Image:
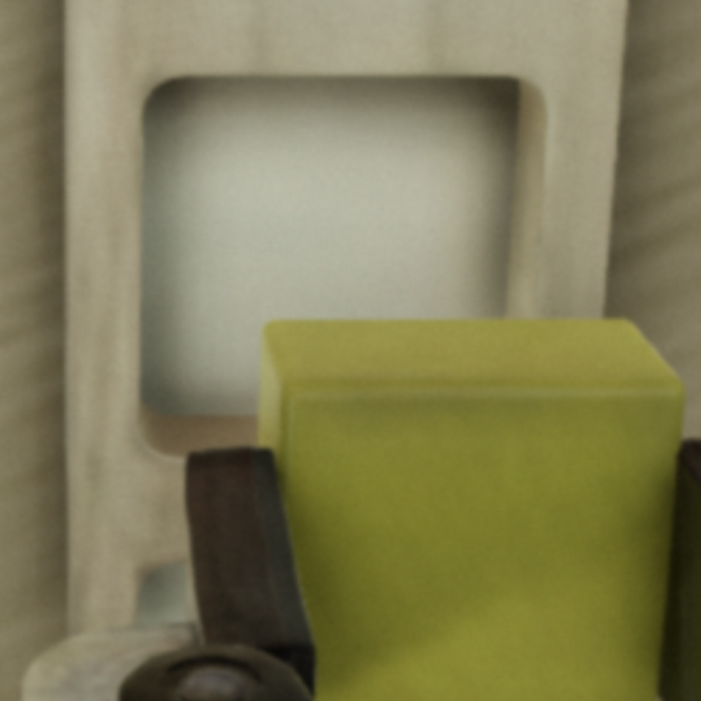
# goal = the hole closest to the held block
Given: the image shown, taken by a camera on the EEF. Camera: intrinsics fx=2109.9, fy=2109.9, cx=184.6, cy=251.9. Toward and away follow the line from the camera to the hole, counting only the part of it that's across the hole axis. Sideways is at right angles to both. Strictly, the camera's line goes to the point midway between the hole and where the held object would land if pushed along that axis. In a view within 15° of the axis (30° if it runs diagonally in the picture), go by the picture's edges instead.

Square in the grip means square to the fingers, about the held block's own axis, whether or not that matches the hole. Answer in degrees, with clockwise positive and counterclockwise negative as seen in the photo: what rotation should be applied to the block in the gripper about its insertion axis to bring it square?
-2°
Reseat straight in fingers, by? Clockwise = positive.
-2°
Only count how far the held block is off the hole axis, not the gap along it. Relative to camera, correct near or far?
Near
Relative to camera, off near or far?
Far
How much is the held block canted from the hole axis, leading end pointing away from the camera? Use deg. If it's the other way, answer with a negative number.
1
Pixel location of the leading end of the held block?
[437, 485]
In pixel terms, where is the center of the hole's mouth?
[339, 271]
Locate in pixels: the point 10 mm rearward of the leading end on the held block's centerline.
[460, 533]
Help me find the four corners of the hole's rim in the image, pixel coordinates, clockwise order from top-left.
[141, 76], [550, 76], [524, 453], [137, 458]
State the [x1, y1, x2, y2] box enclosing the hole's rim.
[137, 76, 550, 458]
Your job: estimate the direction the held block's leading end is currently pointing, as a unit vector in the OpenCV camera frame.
[-0.07, -0.28, 0.96]
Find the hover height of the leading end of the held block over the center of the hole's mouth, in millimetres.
30
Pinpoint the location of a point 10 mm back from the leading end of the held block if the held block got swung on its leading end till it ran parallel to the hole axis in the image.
[461, 534]
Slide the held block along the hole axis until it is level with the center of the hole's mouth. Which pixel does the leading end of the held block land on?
[379, 365]
